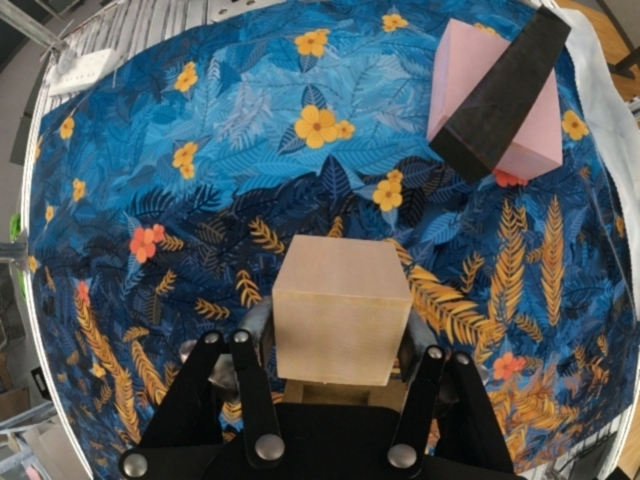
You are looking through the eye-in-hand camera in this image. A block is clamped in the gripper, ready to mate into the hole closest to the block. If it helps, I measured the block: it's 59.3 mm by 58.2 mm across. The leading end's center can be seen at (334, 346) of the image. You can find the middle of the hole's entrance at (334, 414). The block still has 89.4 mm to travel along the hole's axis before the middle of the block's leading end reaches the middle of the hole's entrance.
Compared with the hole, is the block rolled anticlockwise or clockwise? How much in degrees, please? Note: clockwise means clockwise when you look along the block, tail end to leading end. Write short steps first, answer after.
Across its leading end, its midline runs from (286, 341) to (382, 349)
Matched to the hole, that would run from (286, 340) to (382, 350)
So it's rolled about 1° anticlockwise
Answer: 1° anticlockwise
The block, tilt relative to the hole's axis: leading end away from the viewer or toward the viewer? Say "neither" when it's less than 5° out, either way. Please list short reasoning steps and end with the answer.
If it were straight, the block would be seen about 46° from end-on
It's seen about 44° from end-on
Its tail end leans 46 - 44 = 2° toward the viewer, so its leading end points away from the viewer
Answer: neither
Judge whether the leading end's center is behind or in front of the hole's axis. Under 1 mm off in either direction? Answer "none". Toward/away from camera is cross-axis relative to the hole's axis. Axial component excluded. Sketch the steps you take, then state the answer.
Leading end at (334, 346), hole at (334, 414)
Gap along the axis ≈ 89.4 mm
Pushed straight in, it lands at (326, 420)
Its miss has a component of 7.1 px toward the viewer
Scale that way ≈ 0.96 px/mm
Offset = 7.1 / 0.96 = 7.4 mm
Answer: In front
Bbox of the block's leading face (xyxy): [277, 312, 386, 386]
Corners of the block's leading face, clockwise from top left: (294, 312), (378, 319), (386, 386), (277, 377)
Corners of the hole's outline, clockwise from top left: (303, 384), (370, 390), (371, 447), (291, 440)
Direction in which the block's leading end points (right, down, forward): [-0.05, 0.91, 0.41]
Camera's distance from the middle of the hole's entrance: 25.1 cm
